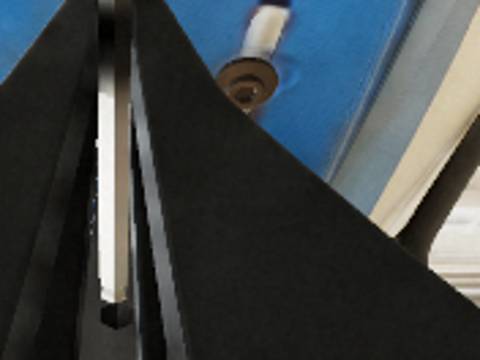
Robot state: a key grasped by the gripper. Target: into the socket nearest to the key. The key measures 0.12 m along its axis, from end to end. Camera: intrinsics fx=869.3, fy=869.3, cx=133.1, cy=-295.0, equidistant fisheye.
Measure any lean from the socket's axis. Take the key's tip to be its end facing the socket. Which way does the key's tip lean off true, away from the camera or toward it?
Away
